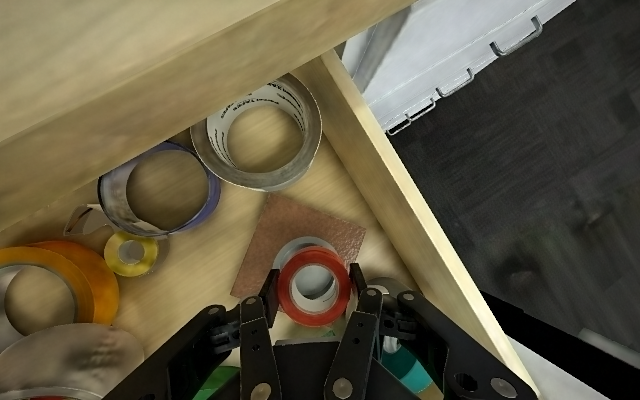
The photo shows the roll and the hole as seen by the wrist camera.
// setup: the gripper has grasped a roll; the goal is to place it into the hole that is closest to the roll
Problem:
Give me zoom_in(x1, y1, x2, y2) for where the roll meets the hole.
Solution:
zoom_in(260, 230, 370, 340)
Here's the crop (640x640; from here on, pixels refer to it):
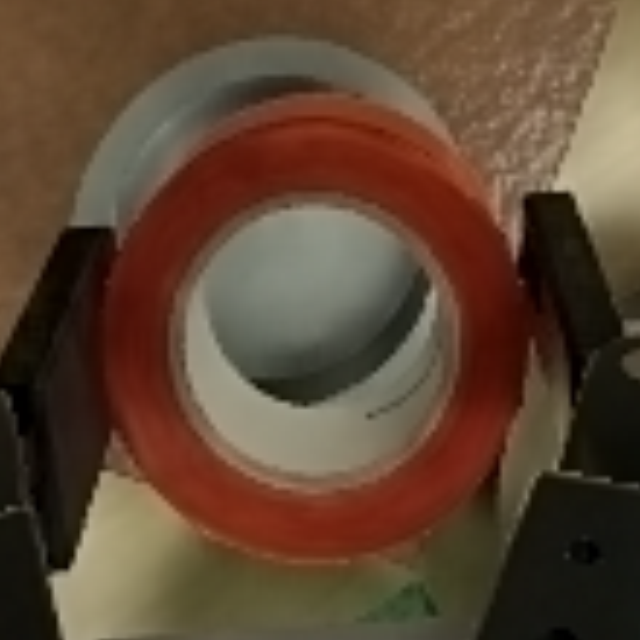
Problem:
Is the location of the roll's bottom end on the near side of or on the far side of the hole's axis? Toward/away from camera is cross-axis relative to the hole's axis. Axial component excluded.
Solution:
near side
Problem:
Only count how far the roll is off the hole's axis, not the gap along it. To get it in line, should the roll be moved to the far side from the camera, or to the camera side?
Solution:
To the far side from the camera, 2.7 mm.
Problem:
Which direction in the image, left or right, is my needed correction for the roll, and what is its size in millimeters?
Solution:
Left, 5.1 mm
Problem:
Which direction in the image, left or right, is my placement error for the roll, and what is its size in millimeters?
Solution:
Right, 5.1 mm
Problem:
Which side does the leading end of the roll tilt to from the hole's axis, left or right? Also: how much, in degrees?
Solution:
right, 7°
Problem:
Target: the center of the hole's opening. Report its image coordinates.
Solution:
[276, 242]
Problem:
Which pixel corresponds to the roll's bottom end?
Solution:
[320, 287]
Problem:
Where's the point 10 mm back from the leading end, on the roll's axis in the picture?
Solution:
[317, 313]
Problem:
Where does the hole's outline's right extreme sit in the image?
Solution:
[437, 203]
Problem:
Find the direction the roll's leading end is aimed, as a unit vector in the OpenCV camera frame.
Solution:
[0.02, 0.05, 1.00]
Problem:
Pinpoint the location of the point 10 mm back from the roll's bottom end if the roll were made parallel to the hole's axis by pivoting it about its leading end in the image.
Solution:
[327, 315]
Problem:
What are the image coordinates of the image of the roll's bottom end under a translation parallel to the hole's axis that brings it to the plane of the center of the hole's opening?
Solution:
[303, 218]
